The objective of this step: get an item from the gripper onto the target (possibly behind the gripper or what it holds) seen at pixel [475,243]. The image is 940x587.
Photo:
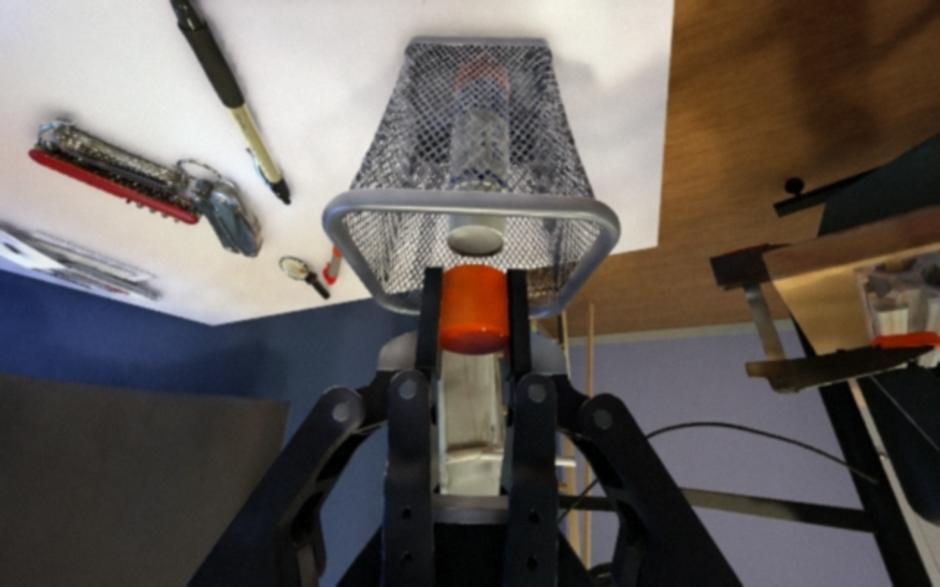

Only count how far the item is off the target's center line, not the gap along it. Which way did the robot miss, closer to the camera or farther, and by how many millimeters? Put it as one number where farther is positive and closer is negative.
+4.2 mm
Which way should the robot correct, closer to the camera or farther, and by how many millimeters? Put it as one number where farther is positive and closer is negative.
-4.2 mm
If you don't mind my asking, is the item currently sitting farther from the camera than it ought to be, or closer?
farther
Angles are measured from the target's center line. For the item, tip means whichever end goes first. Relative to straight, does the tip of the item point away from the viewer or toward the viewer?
away
